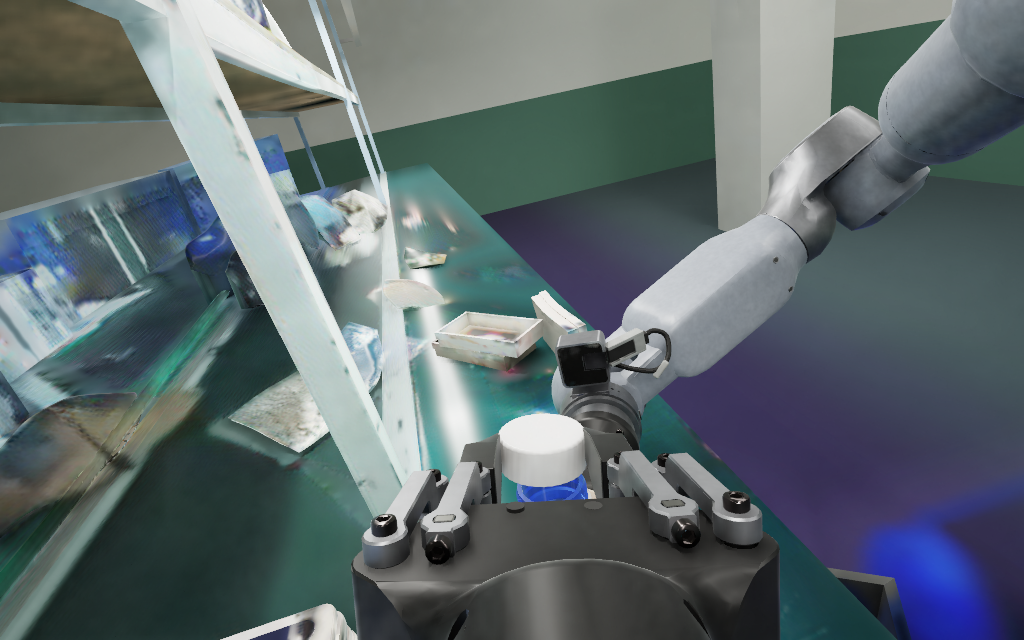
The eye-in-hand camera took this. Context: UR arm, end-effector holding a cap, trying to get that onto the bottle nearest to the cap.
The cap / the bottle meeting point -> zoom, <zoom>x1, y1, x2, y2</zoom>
<zoom>470, 400, 630, 560</zoom>
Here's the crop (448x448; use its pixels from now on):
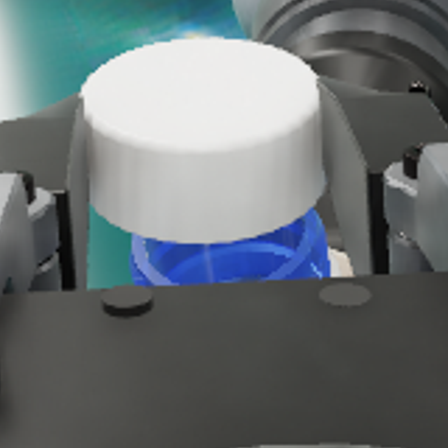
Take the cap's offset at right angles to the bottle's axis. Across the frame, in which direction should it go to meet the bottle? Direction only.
right
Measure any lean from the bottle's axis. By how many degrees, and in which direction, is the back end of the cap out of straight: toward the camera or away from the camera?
9°, away from the camera
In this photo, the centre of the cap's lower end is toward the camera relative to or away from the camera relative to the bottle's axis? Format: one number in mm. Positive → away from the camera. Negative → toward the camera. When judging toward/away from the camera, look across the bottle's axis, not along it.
-6
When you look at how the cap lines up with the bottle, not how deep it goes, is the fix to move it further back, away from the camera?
Yes
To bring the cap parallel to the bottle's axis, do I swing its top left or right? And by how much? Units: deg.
8° left
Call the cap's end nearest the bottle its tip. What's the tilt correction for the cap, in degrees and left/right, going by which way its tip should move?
8° right
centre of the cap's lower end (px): (204, 177)
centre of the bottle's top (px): (223, 230)
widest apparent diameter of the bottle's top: 188 px
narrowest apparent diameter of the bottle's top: 129 px
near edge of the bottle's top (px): (238, 297)
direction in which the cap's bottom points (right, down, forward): [0.07, 0.97, 0.24]
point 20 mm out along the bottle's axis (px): (202, 130)
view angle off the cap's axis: 60°
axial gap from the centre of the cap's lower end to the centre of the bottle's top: 16 mm
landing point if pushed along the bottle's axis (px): (221, 257)
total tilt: 12°
